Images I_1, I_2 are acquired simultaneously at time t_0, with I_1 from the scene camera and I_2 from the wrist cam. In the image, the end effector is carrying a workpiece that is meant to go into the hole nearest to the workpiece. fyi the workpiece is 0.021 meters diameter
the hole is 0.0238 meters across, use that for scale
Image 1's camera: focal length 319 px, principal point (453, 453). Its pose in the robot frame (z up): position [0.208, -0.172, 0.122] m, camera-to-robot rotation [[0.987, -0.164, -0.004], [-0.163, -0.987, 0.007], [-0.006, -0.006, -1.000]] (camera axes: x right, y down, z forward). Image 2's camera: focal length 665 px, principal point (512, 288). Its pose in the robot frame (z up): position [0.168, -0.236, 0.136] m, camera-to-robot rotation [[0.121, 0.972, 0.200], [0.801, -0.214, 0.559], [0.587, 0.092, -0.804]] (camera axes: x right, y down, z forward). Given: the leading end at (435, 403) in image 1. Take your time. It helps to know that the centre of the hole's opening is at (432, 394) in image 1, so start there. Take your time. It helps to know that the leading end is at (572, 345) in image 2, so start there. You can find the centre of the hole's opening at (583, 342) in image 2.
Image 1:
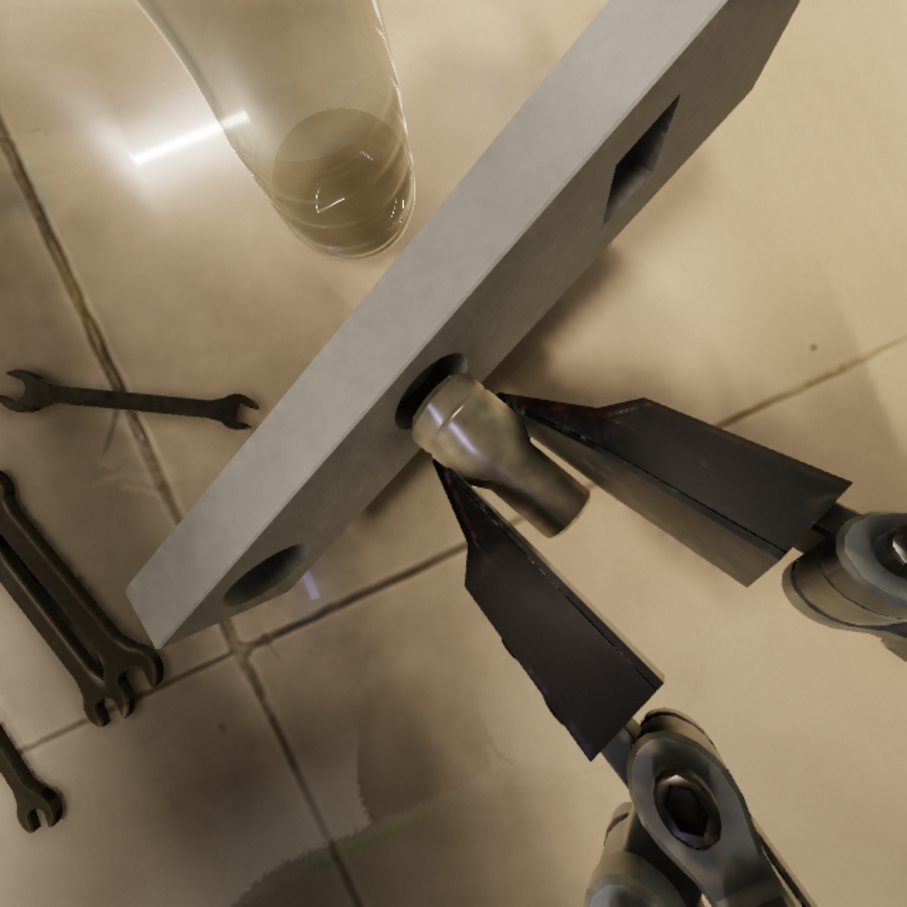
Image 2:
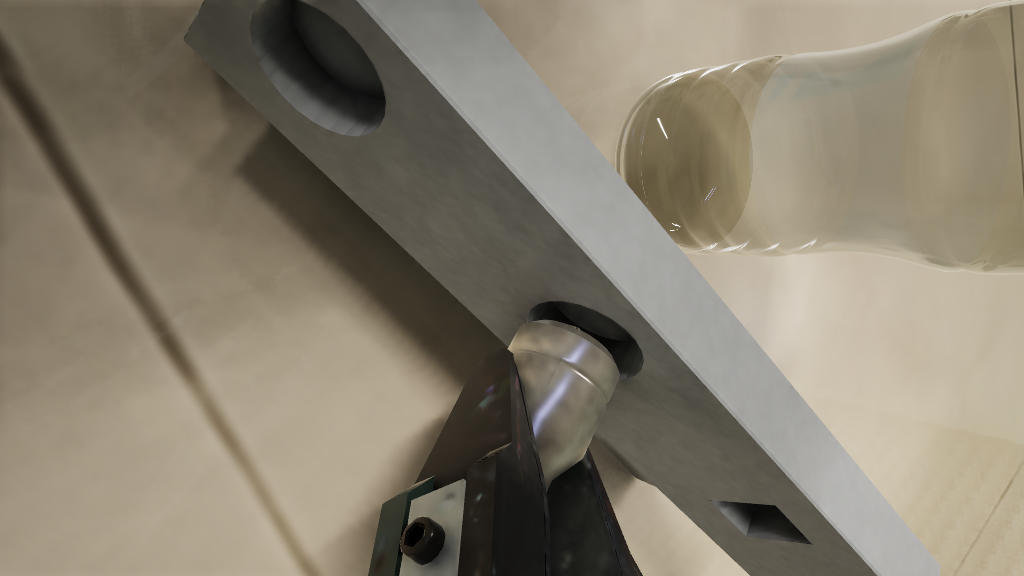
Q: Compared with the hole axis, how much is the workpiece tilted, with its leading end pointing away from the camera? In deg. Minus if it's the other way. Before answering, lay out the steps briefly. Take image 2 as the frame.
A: Leading end at (572, 345)
10 mm back along its center line: (549, 390)
If it were straight, that would be at (551, 388)
The difference has a component of 2.9 px further from the camera
At about 2.33 px/mm, that's 2.9 / 2.33 = 1.2 mm
Its tail end leans asin(1.2 / 10) = 7° that way, so its leading end points nearer to the camera
=> -7

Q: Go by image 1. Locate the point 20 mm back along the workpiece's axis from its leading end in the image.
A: (496, 454)

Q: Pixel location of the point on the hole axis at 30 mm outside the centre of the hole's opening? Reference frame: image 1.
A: (521, 479)

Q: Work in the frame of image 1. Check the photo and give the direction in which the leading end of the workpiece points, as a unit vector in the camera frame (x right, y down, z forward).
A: [-0.75, -0.65, 0.14]

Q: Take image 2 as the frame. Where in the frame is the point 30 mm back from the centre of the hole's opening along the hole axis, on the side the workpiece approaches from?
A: (516, 481)

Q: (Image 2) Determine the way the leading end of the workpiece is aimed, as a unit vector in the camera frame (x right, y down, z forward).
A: [0.45, -0.79, 0.41]

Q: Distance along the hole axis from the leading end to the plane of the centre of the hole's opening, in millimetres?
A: 1.7 mm

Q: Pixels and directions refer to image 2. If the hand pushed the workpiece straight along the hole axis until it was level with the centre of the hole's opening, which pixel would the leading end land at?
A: (575, 339)

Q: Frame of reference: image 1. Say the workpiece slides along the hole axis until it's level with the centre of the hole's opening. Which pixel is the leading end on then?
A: (431, 398)
